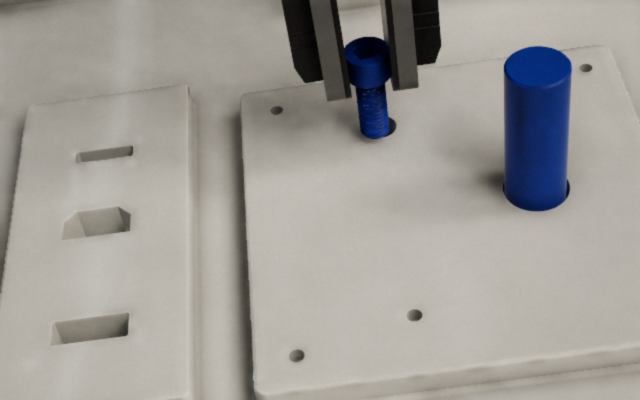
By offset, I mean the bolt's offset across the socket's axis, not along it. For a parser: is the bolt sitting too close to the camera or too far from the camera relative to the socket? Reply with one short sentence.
It is too close to the camera.
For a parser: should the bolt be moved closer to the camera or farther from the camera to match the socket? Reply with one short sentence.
It should be moved farther from the camera.
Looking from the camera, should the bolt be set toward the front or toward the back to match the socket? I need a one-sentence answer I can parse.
It should be set toward the back.
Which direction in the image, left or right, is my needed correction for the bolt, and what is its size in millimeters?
Right, 1.6 mm
